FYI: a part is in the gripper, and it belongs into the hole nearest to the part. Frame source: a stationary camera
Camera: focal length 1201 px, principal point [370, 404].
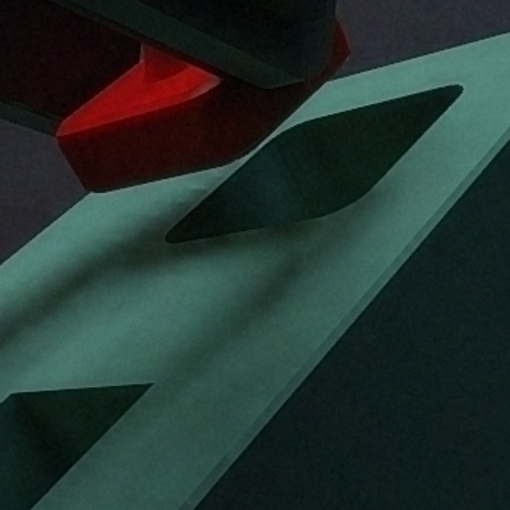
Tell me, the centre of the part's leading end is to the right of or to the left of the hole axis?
Left
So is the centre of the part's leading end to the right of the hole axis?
No
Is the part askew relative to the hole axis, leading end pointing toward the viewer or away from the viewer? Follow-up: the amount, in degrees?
1° away
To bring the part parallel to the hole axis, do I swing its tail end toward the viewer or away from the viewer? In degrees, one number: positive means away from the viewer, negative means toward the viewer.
1
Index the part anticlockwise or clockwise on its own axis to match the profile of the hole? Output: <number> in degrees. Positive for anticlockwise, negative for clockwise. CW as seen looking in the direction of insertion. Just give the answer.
0
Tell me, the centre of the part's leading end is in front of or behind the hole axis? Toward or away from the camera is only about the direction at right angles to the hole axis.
In front
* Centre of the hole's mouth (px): [313, 163]
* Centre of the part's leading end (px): [221, 125]
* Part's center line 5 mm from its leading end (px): [199, 84]
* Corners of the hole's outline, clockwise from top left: [149, 248], [286, 125], [477, 78], [349, 212]
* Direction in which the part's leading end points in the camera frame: [0.41, 0.78, 0.47]
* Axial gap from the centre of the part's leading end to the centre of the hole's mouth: 8.7 mm
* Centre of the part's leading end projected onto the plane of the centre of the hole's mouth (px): [257, 195]
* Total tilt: 1°
